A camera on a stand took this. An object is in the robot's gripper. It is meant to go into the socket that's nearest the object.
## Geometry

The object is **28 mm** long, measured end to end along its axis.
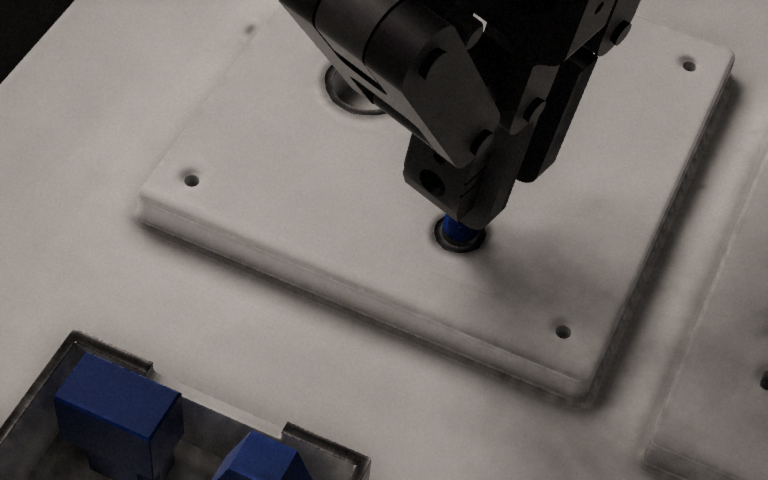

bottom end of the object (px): (460, 227)
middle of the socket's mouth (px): (459, 232)
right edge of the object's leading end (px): (478, 231)
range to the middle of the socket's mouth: 34.1 cm
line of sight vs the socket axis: 39°
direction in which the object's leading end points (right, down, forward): [-0.14, 0.56, 0.81]
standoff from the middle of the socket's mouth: 0.0011 m
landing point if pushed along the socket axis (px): (459, 230)
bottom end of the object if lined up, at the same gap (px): (460, 229)

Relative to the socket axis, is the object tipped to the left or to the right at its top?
right

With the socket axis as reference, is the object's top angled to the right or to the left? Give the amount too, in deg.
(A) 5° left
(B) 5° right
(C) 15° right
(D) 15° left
B
